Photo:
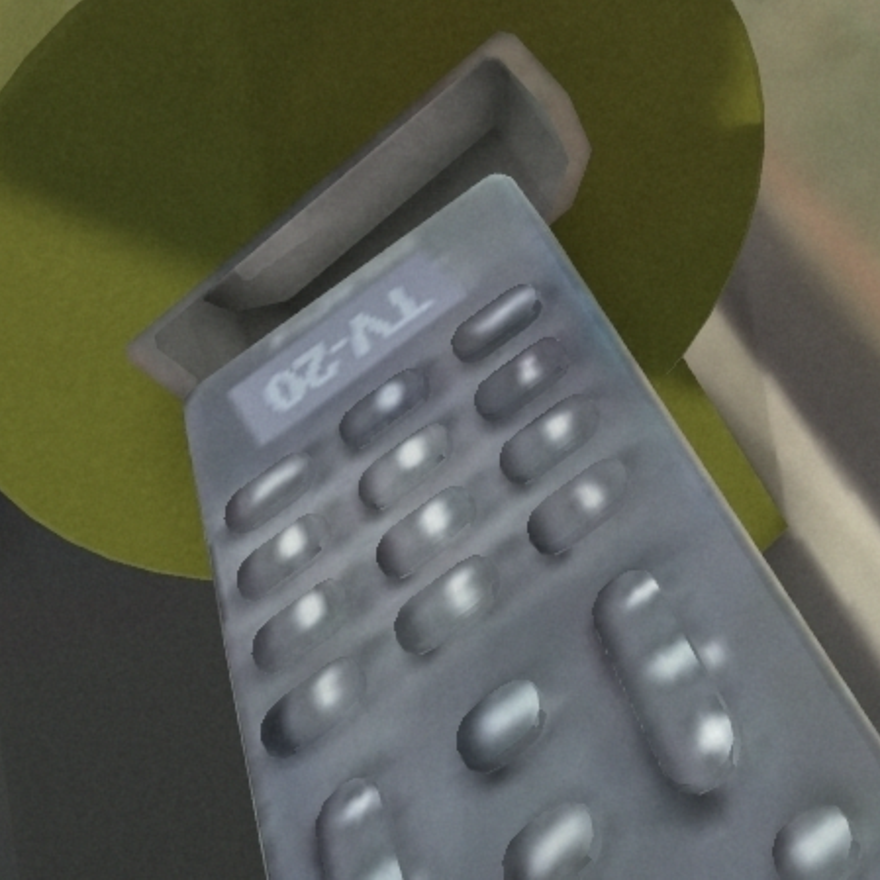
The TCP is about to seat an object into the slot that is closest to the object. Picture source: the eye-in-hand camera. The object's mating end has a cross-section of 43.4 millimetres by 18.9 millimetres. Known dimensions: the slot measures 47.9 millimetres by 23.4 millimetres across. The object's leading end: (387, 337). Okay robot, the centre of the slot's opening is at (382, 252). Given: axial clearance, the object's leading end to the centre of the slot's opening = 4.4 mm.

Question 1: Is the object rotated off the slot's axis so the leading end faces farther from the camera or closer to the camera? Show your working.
Leading end at (387, 337)
50 mm back along its center line: (514, 656)
If it were straight, that would be at (566, 708)
The difference has a component of 62.3 px closer to the camera
At about 7.21 px/mm, that's 62.3 / 7.21 = 8.6 mm
Its rear end leans asin(8.6 / 50) = 10° that way, so its leading end points farther from the camera
Answer: Farther
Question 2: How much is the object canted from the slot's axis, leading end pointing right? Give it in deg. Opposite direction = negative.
+2
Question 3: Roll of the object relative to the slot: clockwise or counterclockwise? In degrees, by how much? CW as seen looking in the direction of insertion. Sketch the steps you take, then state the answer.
Across its leading end, its midline runs from (227, 453) to (545, 223)
Matched to the slot, that would run from (238, 464) to (534, 210)
So it's rolled about 6° clockwise
Answer: Clockwise, 6 degrees
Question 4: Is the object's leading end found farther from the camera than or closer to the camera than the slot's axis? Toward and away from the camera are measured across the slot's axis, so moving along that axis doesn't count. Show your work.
Leading end at (387, 337), slot at (382, 252)
Gap along the axis ≈ 4.4 mm
Pushed straight in, it lands at (374, 312)
Its miss has a component of 49.5 px farther from the camera
Scale that way ≈ 6.72 px/mm
Offset = 49.5 / 6.72 = 7.4 mm
Answer: Farther
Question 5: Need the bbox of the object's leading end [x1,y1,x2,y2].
[182, 173, 560, 475]
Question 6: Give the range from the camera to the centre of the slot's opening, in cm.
20.0 cm
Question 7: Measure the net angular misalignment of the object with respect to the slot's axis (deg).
10 degrees
